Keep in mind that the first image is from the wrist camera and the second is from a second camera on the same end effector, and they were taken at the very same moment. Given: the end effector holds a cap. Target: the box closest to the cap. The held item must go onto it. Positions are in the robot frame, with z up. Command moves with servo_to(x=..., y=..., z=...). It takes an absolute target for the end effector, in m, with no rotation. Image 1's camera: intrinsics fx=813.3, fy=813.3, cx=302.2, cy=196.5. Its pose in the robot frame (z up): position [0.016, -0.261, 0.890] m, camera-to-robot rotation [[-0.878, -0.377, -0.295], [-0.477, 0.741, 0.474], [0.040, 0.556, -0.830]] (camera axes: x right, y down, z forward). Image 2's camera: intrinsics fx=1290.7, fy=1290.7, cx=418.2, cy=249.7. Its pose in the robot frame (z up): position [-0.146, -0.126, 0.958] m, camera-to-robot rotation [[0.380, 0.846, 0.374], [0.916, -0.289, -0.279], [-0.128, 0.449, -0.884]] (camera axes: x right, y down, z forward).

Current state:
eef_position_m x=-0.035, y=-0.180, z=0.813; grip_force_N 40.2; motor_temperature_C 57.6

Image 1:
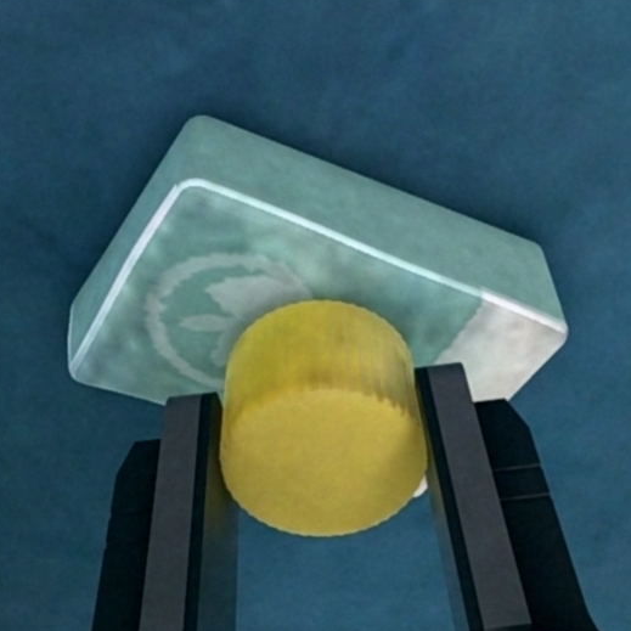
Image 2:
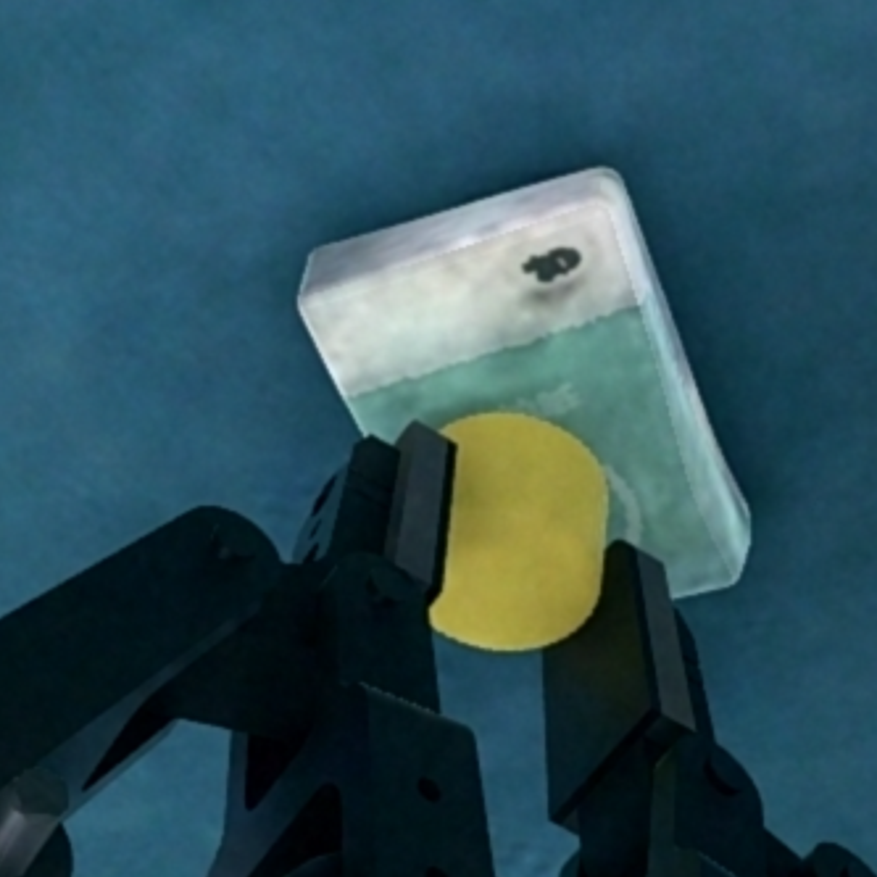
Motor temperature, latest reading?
57.6 C

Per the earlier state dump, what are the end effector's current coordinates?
x=-0.035, y=-0.180, z=0.813
